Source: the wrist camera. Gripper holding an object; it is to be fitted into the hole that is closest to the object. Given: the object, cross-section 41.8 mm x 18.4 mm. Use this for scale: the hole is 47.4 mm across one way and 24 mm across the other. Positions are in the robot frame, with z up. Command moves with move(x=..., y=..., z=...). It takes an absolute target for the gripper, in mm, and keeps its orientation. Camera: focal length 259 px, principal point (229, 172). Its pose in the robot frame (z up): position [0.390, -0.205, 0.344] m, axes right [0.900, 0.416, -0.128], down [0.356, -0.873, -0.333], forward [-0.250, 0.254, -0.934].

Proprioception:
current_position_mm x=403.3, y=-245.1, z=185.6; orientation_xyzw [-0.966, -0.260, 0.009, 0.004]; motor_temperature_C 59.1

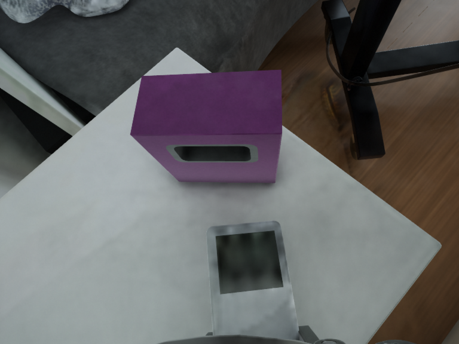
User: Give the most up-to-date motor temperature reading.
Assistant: 59.1 C
